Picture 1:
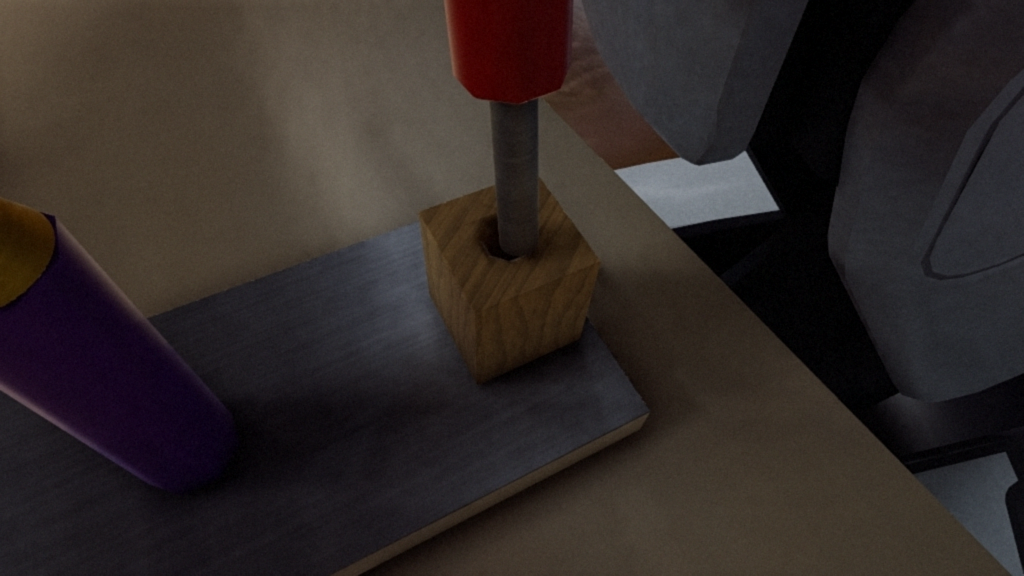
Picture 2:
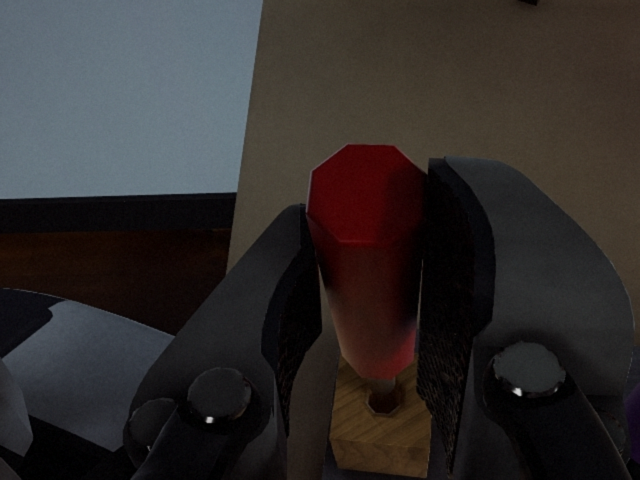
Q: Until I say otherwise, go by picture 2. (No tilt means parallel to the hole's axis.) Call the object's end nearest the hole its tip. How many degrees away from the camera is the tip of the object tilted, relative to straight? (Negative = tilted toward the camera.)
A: 8°

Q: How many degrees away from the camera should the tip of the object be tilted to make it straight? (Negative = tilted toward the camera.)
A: -8°

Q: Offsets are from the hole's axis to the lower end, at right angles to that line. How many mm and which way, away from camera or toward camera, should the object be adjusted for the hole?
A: 3.8 mm toward the camera.
